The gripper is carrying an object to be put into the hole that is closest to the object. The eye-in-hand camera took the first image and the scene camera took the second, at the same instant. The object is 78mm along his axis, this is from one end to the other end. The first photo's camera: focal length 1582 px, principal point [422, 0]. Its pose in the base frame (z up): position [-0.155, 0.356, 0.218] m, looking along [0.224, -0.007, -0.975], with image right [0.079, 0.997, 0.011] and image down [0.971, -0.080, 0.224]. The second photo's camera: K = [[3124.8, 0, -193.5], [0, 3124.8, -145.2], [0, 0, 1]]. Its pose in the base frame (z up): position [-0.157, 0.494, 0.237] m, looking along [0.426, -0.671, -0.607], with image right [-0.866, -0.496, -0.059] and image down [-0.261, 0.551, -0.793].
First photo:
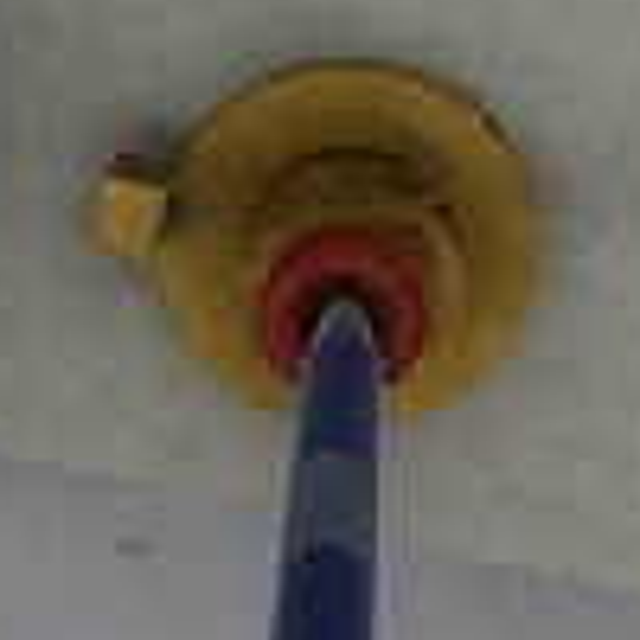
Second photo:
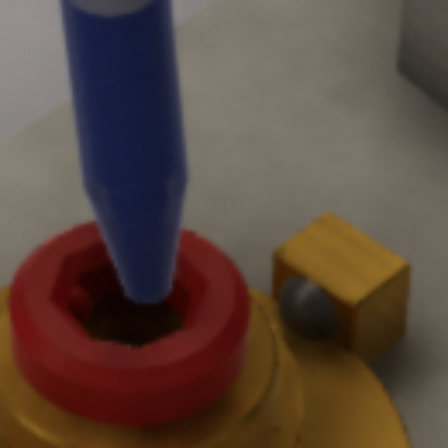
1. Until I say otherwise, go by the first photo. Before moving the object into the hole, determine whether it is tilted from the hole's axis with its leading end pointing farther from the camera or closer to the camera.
Closer

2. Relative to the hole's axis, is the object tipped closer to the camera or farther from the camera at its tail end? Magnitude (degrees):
Farther, 6°

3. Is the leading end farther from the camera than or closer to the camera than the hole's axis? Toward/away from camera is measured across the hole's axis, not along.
Closer

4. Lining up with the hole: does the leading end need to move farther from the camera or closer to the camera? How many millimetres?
Farther, 2.0 mm

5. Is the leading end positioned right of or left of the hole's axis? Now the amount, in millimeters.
Right, 0.4 mm
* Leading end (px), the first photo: [346, 313]
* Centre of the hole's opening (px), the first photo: [341, 324]
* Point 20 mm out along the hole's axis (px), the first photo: [332, 418]
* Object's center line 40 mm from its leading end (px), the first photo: [326, 580]
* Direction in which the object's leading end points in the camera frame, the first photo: [-0.01, -0.33, 0.95]
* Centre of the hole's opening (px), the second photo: [128, 290]
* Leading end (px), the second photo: [148, 289]
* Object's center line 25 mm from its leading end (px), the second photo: [117, 20]
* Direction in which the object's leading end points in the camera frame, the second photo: [0.14, 0.82, 0.55]
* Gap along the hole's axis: 1.7 mm
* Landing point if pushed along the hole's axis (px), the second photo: [148, 305]
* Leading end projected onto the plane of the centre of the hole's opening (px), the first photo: [346, 306]

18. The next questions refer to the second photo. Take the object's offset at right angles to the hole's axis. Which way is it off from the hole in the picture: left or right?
Right
